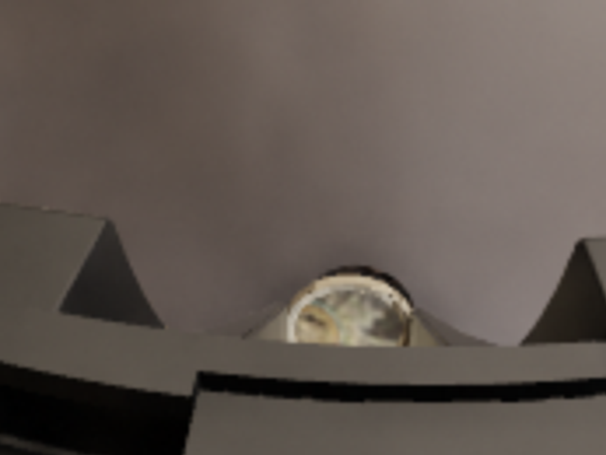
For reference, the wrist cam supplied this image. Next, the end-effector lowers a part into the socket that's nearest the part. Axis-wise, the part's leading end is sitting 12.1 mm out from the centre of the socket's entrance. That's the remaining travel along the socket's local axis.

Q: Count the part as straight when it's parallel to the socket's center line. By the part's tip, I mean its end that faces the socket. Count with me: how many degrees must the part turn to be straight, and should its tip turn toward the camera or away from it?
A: 19 degrees, away from the camera.

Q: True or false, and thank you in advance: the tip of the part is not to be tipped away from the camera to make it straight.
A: False

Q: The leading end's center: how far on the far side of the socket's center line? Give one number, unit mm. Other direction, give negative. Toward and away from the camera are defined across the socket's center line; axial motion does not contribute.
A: -3.3

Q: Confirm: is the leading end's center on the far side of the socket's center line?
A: no

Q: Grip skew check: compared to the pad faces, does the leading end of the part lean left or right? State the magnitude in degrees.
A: Unclear from this view: somewhere between 49 deg left and 8 deg right. A closer look or another angle would help.

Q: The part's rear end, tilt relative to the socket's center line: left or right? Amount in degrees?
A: left, 1 deg

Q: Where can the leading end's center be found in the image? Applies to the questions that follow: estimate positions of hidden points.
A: (349, 325)

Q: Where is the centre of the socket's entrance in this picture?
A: (355, 321)

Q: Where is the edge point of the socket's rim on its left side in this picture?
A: (294, 320)

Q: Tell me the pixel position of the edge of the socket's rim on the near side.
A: (356, 264)

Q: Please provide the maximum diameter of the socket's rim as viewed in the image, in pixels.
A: 121 px

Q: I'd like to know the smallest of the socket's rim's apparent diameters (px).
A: 109 px

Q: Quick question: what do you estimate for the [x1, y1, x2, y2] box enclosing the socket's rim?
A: [295, 265, 415, 374]

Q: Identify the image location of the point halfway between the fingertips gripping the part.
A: (346, 320)

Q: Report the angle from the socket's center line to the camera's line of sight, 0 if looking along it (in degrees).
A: 20 deg

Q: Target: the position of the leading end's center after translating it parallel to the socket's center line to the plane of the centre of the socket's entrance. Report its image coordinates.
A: (349, 309)

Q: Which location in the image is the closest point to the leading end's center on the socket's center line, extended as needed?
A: (355, 338)
